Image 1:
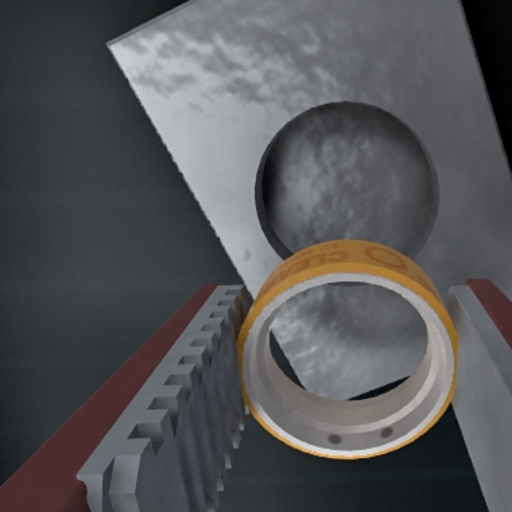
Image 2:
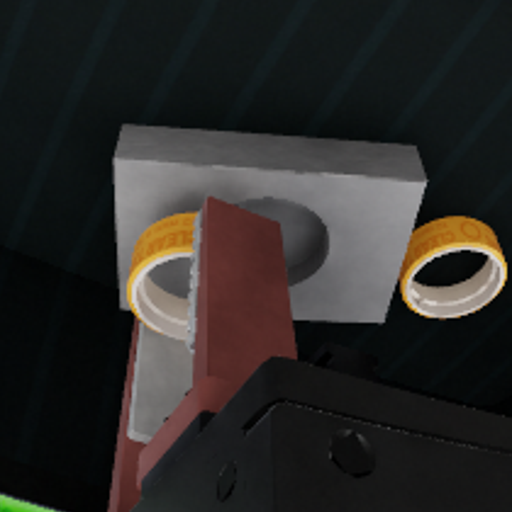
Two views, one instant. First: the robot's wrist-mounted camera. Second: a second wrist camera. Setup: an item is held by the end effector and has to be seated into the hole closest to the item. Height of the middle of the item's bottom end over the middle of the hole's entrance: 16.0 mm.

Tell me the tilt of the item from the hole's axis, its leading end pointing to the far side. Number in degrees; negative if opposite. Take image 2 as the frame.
0

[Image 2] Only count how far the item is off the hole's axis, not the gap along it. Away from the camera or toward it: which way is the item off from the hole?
toward

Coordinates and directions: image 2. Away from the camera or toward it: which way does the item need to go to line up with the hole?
away

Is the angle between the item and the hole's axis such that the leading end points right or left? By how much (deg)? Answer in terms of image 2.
0°

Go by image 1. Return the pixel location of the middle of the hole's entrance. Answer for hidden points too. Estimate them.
[347, 201]

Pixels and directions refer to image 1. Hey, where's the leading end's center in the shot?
[349, 331]

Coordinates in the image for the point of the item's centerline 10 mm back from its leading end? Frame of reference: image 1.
[349, 360]

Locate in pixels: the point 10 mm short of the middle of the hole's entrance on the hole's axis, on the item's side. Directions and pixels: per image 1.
[348, 212]

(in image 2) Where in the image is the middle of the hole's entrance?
[266, 246]

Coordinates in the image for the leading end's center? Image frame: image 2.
[199, 261]

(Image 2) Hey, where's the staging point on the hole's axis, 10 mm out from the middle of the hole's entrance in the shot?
[267, 271]

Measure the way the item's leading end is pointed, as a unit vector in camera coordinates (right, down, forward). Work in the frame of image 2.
[-0.03, -0.58, 0.81]

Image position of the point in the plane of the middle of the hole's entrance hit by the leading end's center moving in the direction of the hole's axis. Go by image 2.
[202, 221]

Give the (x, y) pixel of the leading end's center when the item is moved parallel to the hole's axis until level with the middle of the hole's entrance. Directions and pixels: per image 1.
[348, 296]
